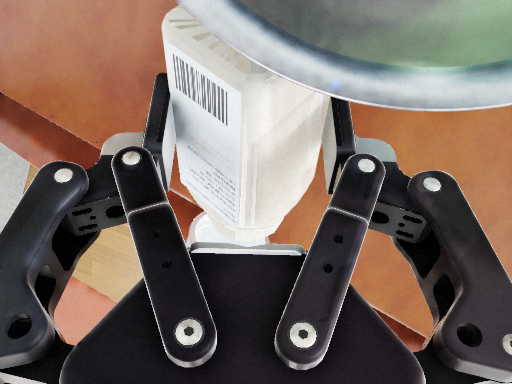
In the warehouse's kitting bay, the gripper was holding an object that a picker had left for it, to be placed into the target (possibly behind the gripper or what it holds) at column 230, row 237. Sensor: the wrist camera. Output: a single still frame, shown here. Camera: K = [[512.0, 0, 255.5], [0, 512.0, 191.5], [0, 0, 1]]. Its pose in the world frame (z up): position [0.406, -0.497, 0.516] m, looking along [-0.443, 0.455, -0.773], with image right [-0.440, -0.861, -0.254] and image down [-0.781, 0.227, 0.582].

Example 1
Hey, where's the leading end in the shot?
(245, 208)
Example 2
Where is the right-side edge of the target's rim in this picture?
(264, 251)
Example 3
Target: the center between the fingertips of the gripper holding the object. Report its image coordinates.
(250, 86)
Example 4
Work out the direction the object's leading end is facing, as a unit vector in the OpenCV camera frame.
[-0.04, 0.60, 0.80]
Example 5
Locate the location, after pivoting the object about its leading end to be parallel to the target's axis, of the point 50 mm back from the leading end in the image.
(281, 119)
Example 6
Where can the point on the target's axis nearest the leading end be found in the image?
(244, 202)
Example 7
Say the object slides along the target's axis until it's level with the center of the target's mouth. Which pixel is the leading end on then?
(231, 244)
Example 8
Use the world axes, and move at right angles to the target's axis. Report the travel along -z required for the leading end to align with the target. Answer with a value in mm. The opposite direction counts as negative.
4
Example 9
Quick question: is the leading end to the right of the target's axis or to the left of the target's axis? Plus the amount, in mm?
Right, 1 mm
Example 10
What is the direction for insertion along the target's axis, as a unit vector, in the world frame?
[-0.71, 0.70, 0.00]
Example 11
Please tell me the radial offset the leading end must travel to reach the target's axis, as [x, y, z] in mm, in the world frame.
[1.1, 1.1, -3.9]
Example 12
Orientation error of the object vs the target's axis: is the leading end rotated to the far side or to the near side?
Far side
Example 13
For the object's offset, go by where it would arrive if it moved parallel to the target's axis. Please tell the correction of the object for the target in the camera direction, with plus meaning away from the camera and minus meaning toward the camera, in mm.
+4 mm
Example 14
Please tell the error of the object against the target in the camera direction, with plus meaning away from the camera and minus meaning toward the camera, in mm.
-4 mm
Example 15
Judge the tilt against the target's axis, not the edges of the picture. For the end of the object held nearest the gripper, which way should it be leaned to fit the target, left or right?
right
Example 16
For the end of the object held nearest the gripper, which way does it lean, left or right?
left
